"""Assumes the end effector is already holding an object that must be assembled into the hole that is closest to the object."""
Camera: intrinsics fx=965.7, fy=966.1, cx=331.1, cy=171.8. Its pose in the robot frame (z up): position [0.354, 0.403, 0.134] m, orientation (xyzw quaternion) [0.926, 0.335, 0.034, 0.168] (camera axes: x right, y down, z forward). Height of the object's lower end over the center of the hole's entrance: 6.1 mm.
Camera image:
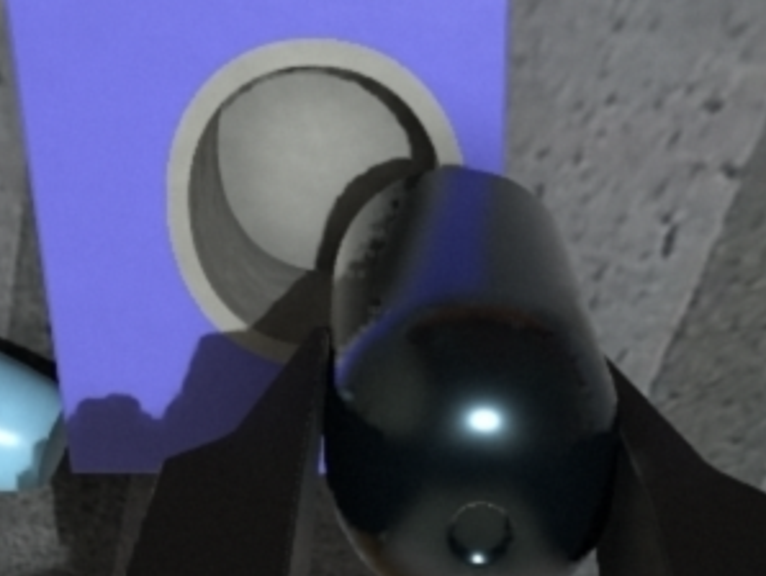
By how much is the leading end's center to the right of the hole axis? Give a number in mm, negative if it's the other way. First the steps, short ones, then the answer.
Leading end at [451, 297], hole at [316, 213]
Gap along the axis ≈ 6.1 mm
Pushed straight in, it lands at [448, 276]
Its miss has a component of 132.3 px to the right
Scale that way ≈ 7.35 px/mm
Offset = 132.3 / 7.35 = 18.0 mm
Final answer: 18.0
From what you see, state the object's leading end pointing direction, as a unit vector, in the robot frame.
[-0.05, 0.06, -1.00]
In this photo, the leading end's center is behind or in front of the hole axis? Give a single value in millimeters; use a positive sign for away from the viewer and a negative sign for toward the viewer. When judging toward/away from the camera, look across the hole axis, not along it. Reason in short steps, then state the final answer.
Leading end at [451, 297], hole at [316, 213]
Gap along the axis ≈ 6.1 mm
Pushed straight in, it lands at [448, 276]
Its miss has a component of 63.1 px away from the viewer
Scale that way ≈ 6.74 px/mm
Offset = 63.1 / 6.74 = 9.4 mm
Final answer: 9.4
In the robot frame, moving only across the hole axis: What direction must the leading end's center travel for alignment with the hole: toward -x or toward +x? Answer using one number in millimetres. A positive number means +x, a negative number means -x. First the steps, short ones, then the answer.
Move to the right ≈ -18.0 mm, along [0.76, 0.65, 0.00]
Move away from the viewer ≈ -9.4 mm, along [0.65, -0.76, 0.00]
x: -18.0 × 0.76 + -9.4 × 0.65 = -19.8 mm
Final answer: -19.8
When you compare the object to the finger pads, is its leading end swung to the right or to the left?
Left
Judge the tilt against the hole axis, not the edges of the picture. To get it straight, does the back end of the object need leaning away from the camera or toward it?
Toward the camera
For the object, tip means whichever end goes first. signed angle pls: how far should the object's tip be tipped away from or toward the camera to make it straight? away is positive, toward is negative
+5°
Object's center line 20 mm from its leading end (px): [462, 390]
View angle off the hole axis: 22°
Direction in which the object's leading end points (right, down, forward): [0.05, -0.41, 0.91]
